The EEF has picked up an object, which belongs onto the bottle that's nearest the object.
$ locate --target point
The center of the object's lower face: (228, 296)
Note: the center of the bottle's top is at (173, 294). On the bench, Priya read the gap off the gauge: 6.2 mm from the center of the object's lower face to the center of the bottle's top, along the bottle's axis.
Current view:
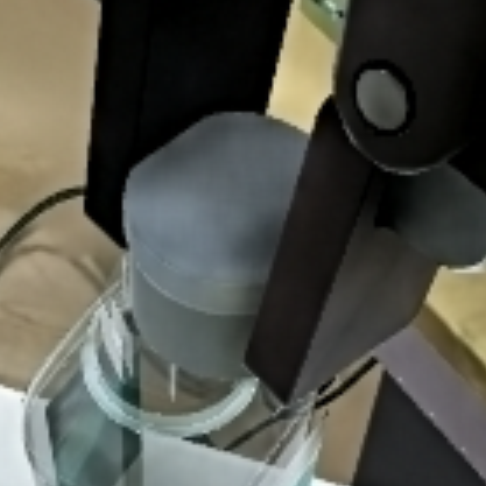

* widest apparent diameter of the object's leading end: 198 px
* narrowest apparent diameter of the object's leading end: 162 px
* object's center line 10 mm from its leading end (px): (231, 244)
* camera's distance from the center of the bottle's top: 14.8 cm
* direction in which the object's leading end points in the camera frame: [0.03, 0.51, 0.86]
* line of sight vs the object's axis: 34.6°
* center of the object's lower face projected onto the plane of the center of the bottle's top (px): (225, 325)
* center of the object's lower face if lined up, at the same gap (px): (173, 264)

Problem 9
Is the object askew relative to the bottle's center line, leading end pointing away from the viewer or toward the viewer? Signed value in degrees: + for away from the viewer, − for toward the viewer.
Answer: 0.9

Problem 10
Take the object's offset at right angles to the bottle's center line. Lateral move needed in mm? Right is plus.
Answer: -6.6 mm

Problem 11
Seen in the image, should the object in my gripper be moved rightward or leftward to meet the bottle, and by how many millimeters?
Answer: Leftward, 6.6 mm

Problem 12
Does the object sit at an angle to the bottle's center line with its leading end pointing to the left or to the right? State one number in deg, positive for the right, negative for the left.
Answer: 0.7

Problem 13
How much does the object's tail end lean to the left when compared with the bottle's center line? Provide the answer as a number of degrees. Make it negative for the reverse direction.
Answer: 0.7

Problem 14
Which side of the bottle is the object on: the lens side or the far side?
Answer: the lens side

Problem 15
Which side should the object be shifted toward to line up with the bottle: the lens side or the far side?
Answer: the far side
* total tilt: 1.2°
